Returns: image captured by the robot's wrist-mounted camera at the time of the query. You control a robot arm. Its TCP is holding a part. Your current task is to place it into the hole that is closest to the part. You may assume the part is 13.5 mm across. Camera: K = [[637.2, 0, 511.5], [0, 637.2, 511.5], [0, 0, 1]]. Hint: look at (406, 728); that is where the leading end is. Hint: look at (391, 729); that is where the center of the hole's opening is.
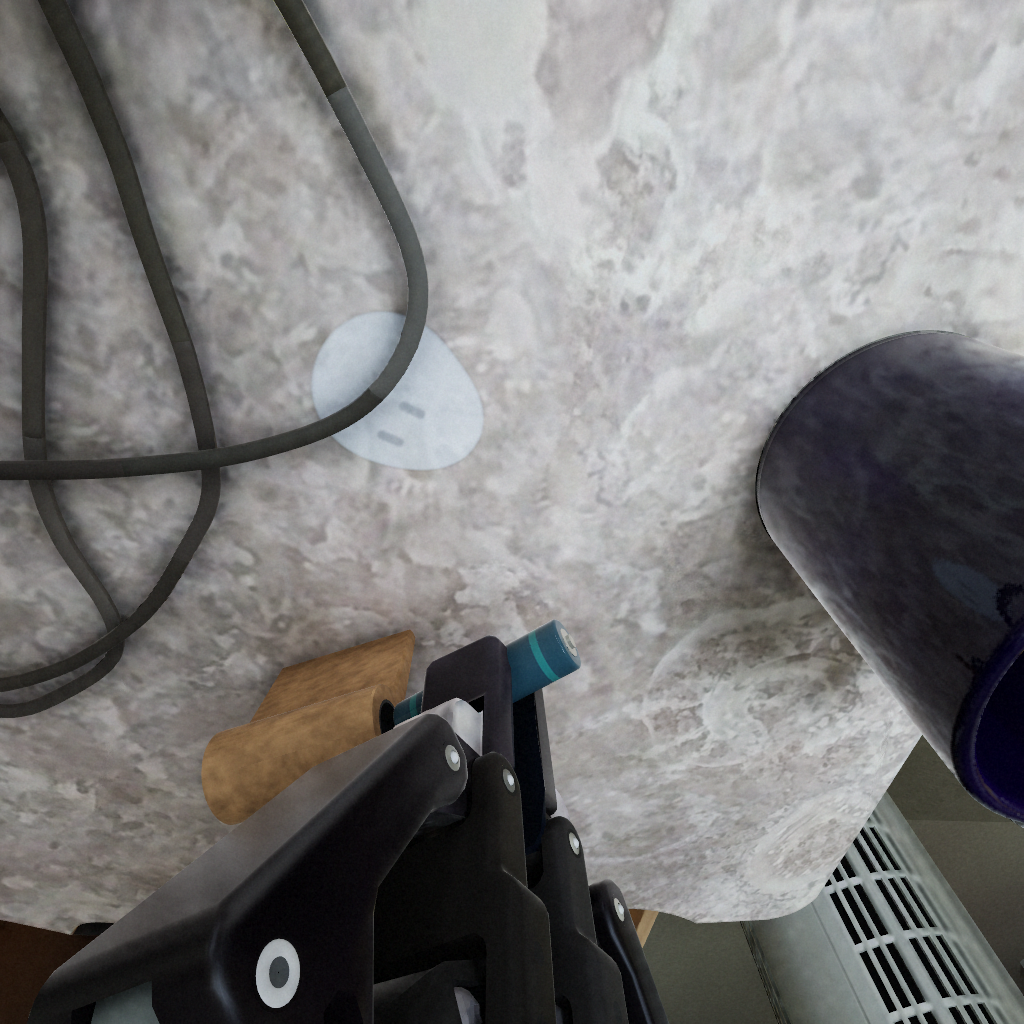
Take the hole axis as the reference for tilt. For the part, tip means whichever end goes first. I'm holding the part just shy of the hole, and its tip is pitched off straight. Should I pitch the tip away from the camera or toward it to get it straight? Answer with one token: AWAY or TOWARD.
TOWARD

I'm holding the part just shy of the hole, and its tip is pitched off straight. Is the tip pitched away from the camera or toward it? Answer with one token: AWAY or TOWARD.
AWAY

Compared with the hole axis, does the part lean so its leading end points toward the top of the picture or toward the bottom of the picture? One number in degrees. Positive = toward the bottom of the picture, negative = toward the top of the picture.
10.4

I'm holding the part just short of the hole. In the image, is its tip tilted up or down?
Down

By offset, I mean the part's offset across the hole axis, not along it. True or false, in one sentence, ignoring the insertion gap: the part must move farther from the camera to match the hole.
True, it must move farther from the camera.

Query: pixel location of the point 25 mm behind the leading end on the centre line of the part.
(486, 686)

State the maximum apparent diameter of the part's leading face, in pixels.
53 px

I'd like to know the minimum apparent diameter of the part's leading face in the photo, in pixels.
25 px

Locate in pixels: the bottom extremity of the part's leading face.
(416, 753)

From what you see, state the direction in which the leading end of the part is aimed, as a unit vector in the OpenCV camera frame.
[-0.84, 0.50, 0.20]

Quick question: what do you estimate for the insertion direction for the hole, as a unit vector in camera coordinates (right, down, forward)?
[-0.95, 0.30, 0.09]

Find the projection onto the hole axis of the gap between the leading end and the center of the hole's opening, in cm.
0.51 cm

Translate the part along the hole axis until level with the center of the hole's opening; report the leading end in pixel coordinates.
(388, 733)
